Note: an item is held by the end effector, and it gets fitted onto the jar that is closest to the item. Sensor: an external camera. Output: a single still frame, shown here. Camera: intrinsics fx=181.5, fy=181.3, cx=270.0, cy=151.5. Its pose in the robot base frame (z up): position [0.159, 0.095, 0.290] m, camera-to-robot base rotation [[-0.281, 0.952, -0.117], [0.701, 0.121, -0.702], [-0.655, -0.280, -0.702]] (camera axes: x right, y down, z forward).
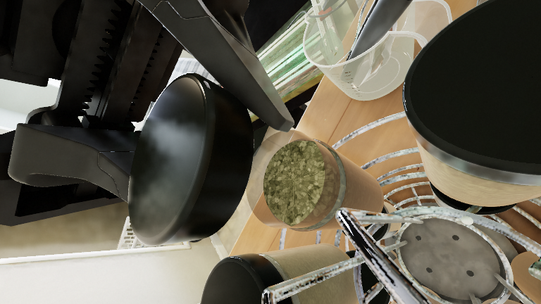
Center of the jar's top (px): (293, 179)
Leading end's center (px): (202, 160)
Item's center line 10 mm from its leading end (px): (168, 153)
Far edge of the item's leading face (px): (173, 151)

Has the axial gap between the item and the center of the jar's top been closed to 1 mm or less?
No
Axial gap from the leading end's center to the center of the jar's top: 42 mm
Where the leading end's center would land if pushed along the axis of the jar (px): (283, 182)
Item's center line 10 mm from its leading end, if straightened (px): (168, 151)

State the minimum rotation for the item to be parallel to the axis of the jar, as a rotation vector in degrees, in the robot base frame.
[4, -3, 0]

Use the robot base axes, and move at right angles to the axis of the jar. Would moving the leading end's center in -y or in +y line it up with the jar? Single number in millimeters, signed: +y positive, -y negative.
5

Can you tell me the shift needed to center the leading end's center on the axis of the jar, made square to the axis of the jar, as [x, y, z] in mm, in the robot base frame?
[-2.3, 5.2, 0.0]

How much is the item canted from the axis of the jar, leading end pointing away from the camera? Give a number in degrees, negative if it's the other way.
4

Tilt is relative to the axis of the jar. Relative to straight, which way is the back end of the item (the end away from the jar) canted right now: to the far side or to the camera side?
Camera side

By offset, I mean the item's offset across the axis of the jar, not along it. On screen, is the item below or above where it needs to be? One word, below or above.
below

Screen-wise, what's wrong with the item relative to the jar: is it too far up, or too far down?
It's too far down on the screen.

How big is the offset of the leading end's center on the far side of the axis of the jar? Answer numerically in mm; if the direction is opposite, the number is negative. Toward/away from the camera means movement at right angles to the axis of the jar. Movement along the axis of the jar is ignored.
5

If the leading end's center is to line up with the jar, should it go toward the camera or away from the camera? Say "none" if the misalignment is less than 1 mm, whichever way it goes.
Toward

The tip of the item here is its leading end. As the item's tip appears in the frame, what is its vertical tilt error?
Tip tilted up

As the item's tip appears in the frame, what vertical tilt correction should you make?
Tip tilted down

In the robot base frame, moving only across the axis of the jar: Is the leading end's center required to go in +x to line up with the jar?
No
